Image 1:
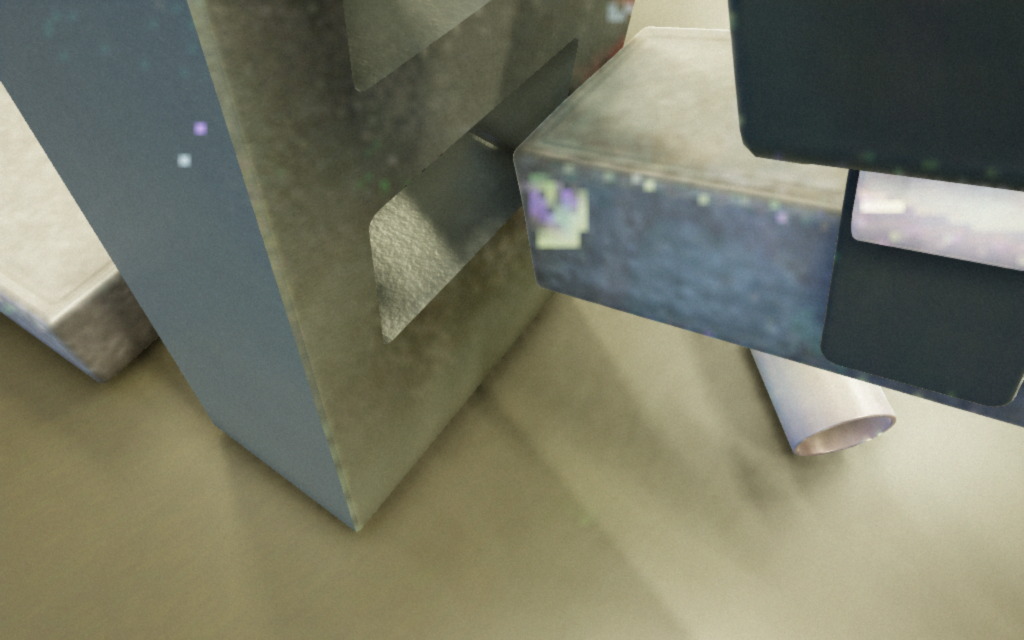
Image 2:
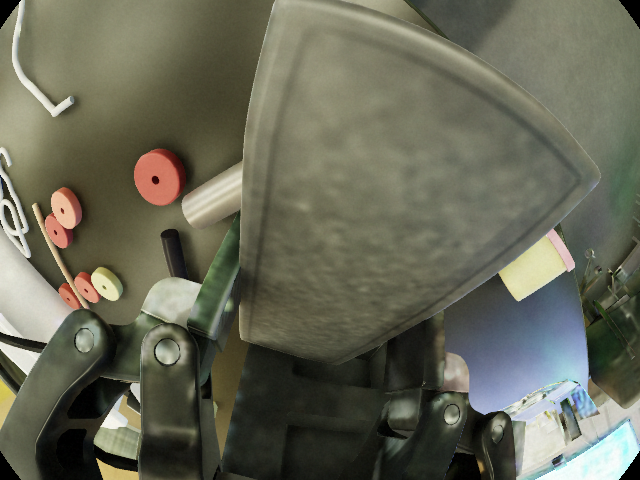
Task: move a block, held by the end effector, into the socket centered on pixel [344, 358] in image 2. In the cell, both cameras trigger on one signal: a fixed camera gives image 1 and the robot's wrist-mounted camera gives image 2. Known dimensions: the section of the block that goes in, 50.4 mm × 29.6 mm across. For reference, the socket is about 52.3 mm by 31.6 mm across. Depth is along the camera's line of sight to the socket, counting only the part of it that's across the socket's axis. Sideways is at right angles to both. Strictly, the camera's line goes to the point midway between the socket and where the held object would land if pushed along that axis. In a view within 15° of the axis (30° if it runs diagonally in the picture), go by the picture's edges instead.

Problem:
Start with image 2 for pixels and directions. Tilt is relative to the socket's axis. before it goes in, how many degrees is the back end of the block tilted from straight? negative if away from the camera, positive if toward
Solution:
+19.3°
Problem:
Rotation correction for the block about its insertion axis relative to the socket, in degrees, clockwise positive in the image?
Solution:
-2.1
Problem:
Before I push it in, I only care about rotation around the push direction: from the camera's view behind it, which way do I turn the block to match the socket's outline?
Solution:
Counterclockwise
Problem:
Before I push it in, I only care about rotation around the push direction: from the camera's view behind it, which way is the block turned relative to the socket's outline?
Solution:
Clockwise
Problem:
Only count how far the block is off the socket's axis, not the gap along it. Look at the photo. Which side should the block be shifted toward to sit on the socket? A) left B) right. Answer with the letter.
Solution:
B
